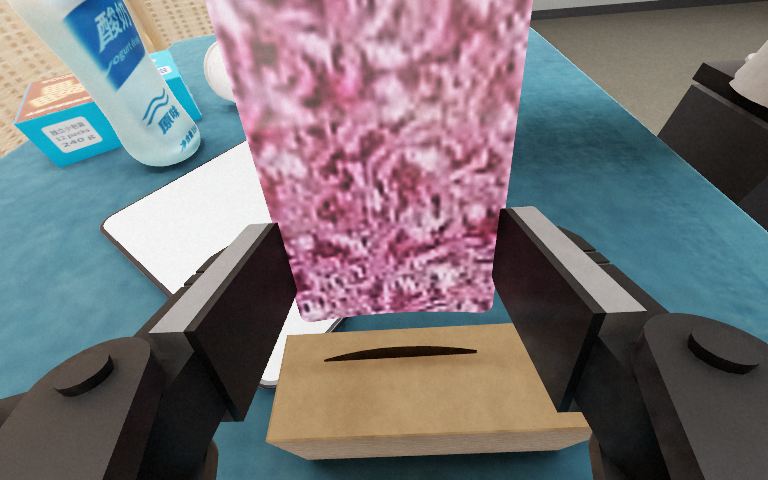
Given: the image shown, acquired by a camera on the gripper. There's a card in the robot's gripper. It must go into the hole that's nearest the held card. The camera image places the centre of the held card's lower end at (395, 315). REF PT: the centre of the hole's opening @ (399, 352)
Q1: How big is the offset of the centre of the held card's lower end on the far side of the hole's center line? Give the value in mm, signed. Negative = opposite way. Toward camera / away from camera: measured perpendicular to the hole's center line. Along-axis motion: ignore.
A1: -0.2
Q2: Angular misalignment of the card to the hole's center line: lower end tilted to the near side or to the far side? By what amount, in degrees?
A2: Near side, 18°
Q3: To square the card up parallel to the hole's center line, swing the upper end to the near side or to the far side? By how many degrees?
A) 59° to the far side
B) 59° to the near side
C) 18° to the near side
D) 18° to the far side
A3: C
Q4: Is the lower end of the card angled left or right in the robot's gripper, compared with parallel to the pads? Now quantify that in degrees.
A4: 0°
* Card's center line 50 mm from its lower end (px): (382, 143)
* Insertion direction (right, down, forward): [0.07, 0.66, 0.75]
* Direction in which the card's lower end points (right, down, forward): [0.08, 0.86, 0.50]
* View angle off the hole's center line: 21°
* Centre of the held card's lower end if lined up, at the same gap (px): (397, 314)
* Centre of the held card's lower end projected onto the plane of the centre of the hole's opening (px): (398, 352)
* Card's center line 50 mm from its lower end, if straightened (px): (385, 177)
